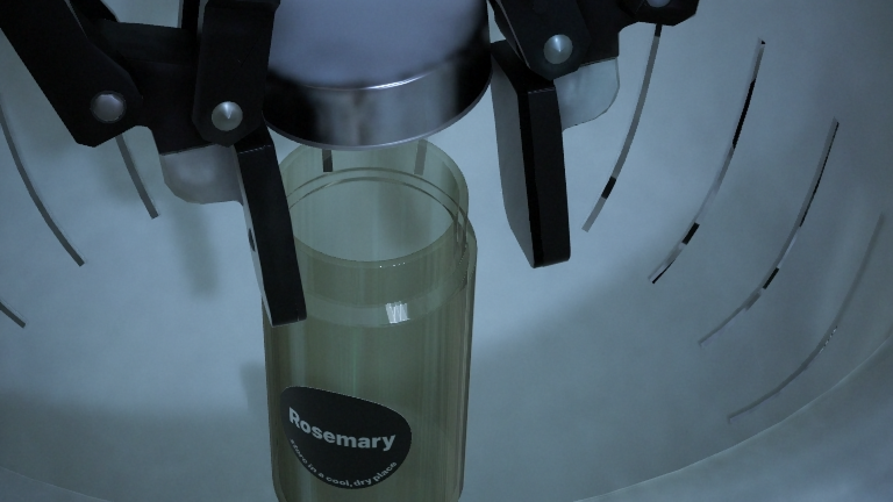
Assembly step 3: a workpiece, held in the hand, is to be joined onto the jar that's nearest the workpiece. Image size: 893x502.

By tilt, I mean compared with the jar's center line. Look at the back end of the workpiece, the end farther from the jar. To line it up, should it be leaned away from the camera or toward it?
Toward it
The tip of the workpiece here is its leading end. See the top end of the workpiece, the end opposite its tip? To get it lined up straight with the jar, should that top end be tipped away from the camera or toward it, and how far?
Toward the camera, 5 degrees.
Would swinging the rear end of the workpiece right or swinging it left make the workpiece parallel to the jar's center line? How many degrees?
6° right
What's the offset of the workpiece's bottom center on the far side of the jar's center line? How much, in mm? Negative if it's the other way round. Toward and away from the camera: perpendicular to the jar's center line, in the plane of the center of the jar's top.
0
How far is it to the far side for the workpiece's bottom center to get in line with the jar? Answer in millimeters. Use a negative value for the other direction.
0
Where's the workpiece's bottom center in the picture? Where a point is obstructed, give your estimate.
(369, 74)
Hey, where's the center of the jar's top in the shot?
(367, 194)
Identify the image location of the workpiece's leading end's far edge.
(370, 4)
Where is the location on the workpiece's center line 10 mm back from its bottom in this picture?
(363, 29)
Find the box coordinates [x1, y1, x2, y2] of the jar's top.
[267, 126, 468, 266]
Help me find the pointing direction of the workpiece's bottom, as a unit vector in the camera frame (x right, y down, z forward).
[0.08, 0.75, 0.66]
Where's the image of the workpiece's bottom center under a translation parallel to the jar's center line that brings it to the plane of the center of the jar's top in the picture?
(369, 195)
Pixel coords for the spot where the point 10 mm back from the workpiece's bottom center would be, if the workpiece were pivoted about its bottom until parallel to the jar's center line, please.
(369, 31)
